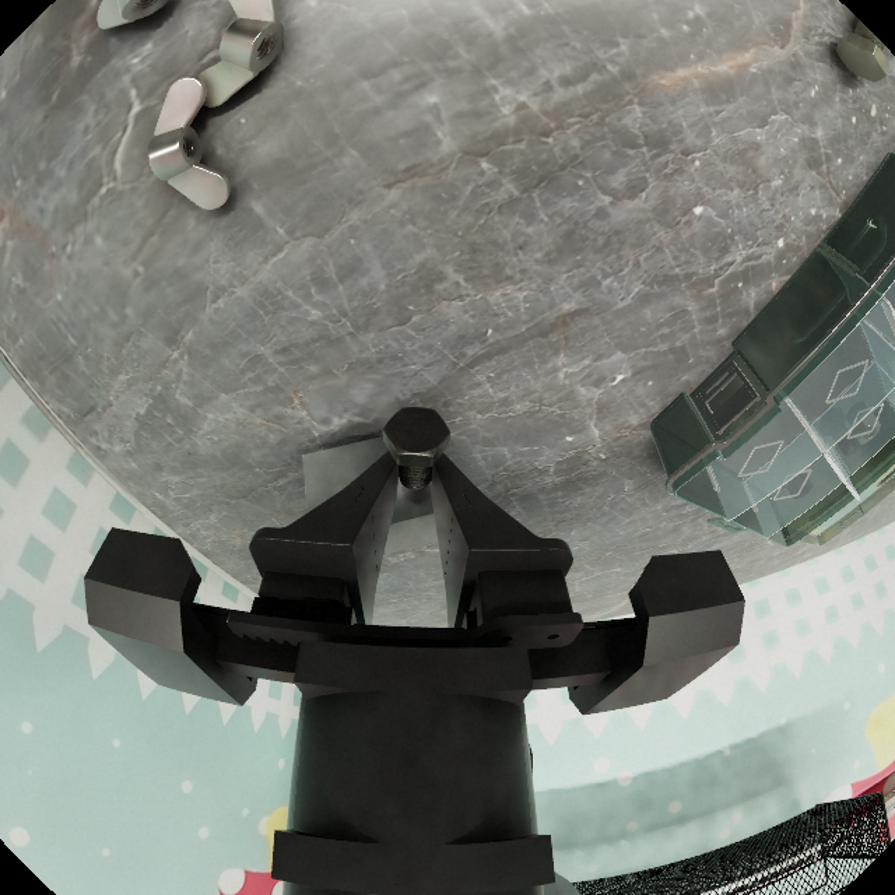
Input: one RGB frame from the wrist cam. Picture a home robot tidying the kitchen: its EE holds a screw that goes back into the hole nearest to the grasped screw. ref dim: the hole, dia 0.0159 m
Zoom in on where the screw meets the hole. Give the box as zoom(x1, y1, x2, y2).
zoom(340, 380, 510, 550)
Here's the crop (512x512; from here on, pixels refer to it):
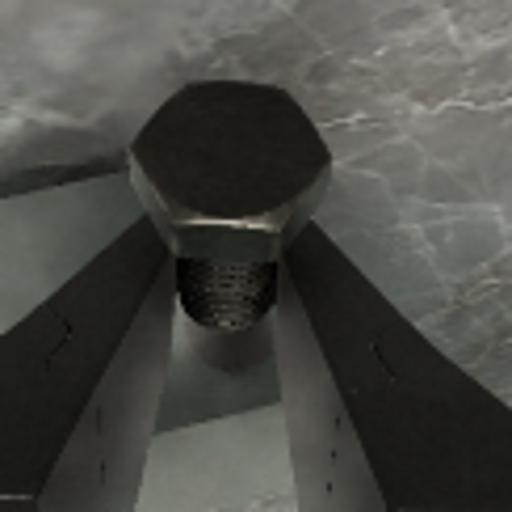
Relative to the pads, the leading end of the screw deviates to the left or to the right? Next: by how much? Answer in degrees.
0°
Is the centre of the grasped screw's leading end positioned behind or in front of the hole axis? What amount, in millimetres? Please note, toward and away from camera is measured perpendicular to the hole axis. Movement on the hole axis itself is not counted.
7.9 mm in front
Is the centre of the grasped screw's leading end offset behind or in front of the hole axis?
in front
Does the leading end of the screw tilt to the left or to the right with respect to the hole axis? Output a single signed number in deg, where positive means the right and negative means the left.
-4
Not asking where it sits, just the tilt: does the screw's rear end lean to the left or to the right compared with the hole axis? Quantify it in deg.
4° right
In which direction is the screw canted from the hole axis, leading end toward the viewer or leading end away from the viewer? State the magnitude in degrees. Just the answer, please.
8° away
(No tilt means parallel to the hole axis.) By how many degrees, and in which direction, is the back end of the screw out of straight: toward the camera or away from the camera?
8°, toward the camera
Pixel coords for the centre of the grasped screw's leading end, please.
(226, 294)
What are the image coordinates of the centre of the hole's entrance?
(234, 330)
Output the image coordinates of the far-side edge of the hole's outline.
(230, 291)
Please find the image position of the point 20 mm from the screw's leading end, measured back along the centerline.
(229, 213)
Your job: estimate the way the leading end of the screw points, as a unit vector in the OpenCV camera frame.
[-0.08, 0.58, 0.81]
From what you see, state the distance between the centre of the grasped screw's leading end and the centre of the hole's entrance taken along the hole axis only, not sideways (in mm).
18.8
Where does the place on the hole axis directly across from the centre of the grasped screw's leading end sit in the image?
(226, 252)
